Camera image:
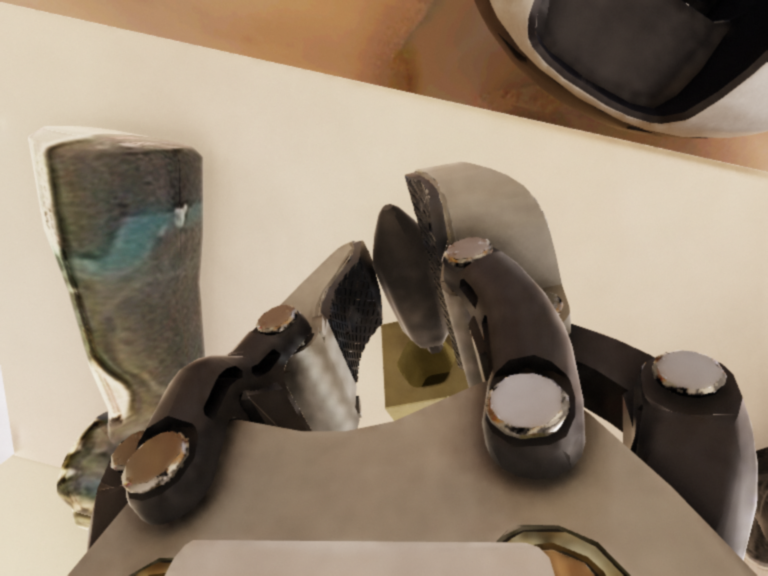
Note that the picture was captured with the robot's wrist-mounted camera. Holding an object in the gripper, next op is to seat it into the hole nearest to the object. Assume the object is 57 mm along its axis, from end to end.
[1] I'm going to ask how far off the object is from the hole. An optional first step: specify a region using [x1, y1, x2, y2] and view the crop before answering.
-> [290, 180, 560, 450]
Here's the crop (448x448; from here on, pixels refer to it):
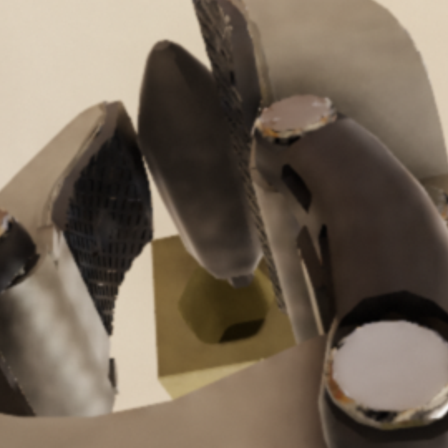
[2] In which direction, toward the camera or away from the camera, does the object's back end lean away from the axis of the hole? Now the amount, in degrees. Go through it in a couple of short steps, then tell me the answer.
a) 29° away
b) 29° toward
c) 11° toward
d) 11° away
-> If it were straight, the object would be seen about 32° from end-on
It's seen about 43° from end-on
Its back end leans 43 - 32 = 11° away from the camera, so its leading end points toward the camera
=> d
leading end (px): (241, 278)
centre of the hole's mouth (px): (225, 299)
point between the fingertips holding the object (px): (188, 111)
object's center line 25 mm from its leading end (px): (211, 190)
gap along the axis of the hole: 4.7 mm
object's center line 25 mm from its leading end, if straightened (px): (212, 211)
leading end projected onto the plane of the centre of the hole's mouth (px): (245, 289)
